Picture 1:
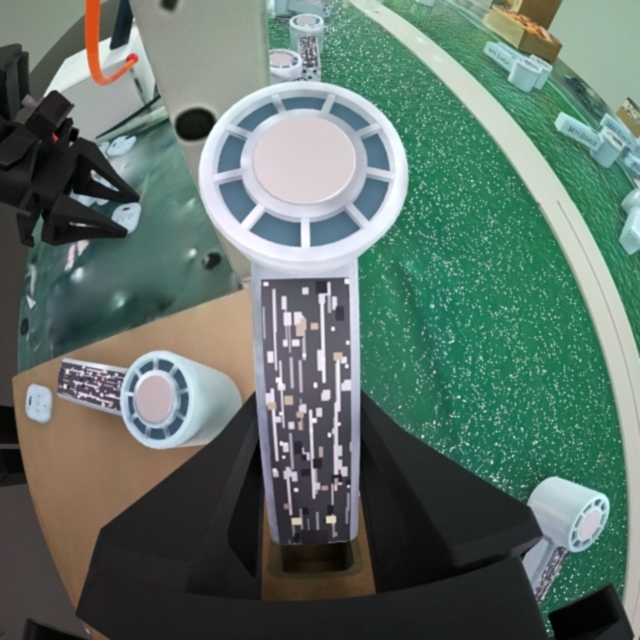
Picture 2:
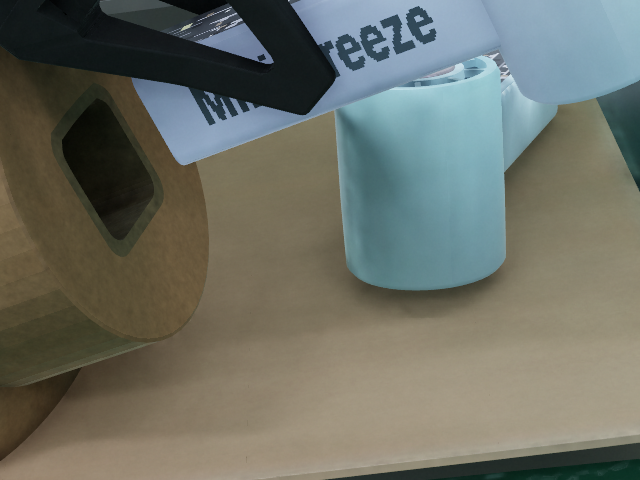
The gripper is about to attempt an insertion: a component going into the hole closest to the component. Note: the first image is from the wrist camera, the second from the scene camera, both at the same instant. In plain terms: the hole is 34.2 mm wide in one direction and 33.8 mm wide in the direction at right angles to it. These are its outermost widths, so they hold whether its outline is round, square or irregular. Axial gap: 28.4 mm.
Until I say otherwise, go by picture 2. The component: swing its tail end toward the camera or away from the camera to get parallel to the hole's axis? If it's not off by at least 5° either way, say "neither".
neither
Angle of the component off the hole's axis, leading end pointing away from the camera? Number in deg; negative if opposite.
-1
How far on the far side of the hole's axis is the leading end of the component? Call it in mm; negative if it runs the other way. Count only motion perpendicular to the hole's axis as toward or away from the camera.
-3
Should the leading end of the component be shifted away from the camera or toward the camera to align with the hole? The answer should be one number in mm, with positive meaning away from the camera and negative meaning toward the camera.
3
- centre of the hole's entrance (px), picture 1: (314, 547)
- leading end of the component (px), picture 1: (313, 519)
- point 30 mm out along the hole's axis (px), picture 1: (313, 498)
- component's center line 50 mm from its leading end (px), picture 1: (307, 401)
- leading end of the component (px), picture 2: (171, 97)
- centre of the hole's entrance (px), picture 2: (109, 168)
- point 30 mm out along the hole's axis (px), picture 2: (197, 134)
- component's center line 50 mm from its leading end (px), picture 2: (331, 35)
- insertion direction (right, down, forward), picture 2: [-0.85, 0.29, 0.43]
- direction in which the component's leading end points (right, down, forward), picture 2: [-0.86, 0.29, 0.41]
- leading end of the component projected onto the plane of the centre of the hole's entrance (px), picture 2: (88, 131)
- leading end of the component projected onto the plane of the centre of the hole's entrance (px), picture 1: (314, 565)
